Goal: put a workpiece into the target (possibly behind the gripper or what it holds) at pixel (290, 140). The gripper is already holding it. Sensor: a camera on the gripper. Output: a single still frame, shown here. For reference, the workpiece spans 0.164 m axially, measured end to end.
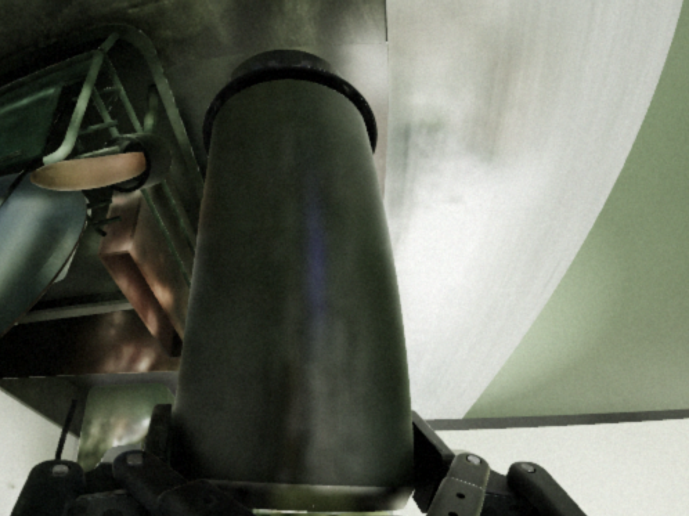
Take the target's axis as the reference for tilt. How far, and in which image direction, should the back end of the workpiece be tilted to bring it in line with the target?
2° to the right
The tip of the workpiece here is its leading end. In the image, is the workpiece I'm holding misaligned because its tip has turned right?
Yes
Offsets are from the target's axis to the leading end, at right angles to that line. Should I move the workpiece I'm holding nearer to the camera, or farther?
I should move it farther.
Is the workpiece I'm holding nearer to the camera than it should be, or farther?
It's nearer than it should be.
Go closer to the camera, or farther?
Farther.
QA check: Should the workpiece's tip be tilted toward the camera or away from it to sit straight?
The tip should be tilted 11° away from the camera.
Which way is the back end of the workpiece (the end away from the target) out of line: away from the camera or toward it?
Away from the camera
